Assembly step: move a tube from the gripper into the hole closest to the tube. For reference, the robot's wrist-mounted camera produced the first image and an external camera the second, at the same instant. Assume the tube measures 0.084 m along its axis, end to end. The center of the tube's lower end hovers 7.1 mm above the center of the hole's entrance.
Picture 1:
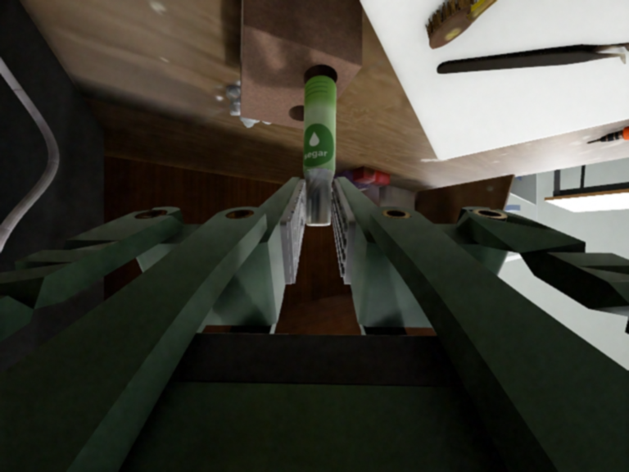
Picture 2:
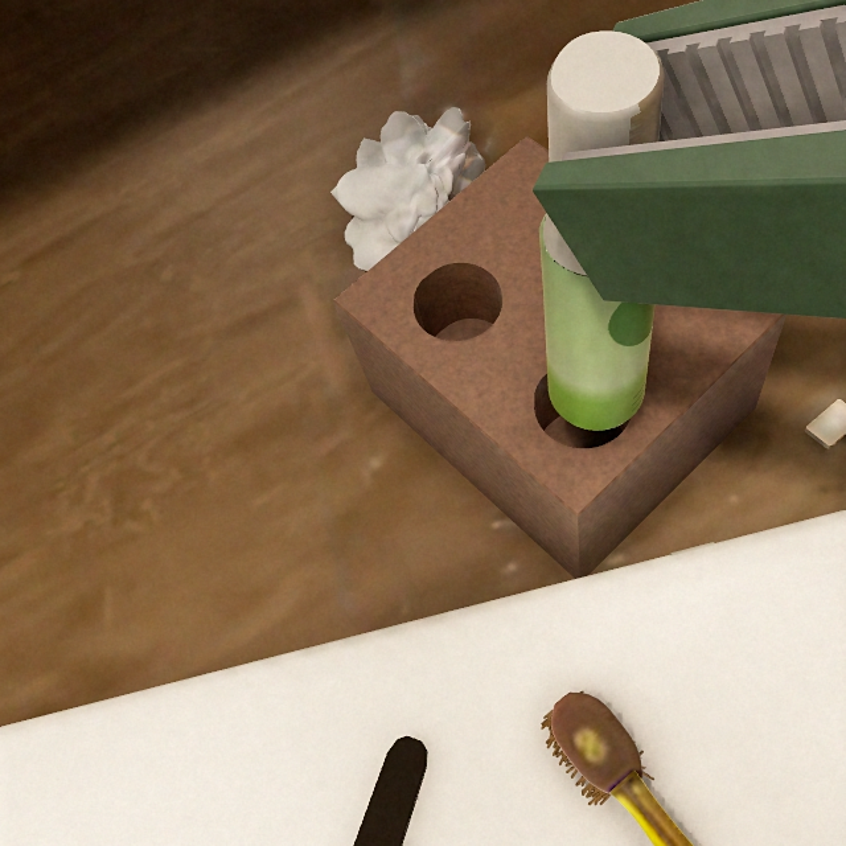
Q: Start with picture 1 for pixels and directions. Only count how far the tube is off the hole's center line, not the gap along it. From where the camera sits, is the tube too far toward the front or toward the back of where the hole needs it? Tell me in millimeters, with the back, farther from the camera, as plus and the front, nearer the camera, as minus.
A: -2.9 mm
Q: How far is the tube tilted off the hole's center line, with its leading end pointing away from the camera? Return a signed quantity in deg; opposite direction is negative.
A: 0.9
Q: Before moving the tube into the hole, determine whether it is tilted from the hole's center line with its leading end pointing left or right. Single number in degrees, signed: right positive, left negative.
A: -0.3
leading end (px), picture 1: (320, 86)
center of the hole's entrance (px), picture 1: (320, 78)
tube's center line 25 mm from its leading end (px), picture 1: (320, 127)
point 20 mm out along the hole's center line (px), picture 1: (320, 110)
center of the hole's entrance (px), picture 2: (582, 402)
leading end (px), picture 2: (596, 390)
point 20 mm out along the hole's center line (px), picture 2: (582, 354)
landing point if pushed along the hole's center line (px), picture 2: (595, 406)
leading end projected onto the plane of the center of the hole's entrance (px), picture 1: (320, 75)
